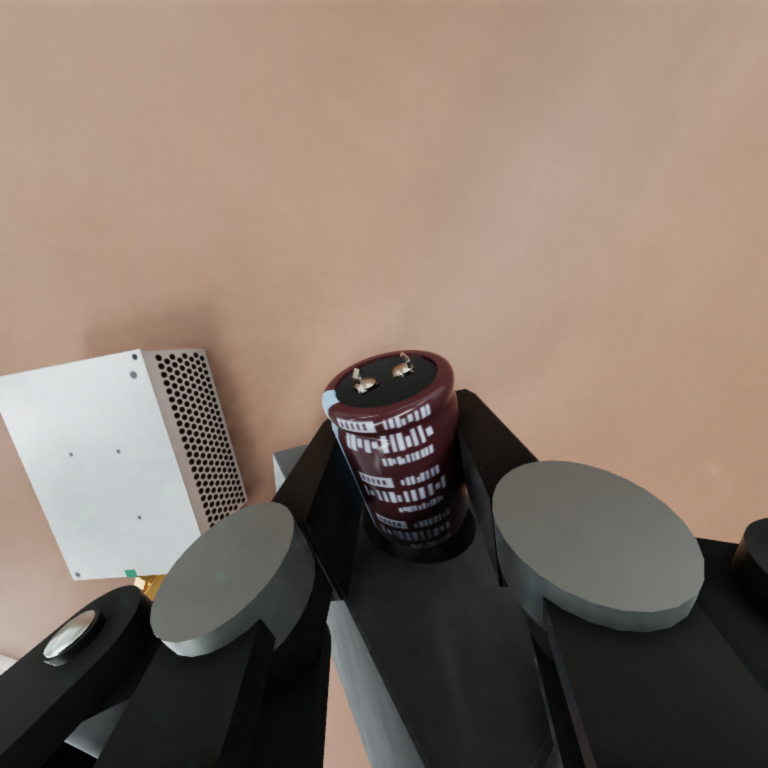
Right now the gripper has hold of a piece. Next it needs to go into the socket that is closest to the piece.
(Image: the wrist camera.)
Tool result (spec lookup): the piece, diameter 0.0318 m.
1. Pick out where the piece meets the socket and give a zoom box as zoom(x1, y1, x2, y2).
zoom(280, 310, 610, 640)
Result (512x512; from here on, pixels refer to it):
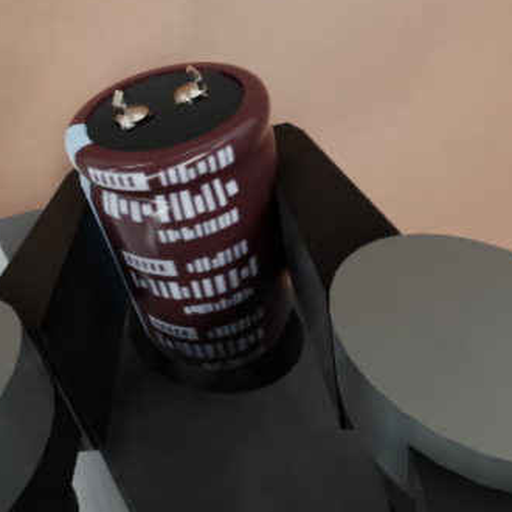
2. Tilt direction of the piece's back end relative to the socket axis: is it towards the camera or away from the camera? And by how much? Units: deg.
towards, 20°
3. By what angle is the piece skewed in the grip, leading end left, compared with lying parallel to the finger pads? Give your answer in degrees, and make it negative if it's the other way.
0
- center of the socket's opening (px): [212, 317]
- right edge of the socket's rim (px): [301, 325]
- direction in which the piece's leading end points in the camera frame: [0.24, 0.85, 0.47]
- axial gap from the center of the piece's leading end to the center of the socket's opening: 5.8 mm
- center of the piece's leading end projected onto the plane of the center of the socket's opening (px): [213, 316]
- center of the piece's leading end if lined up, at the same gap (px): [213, 292]
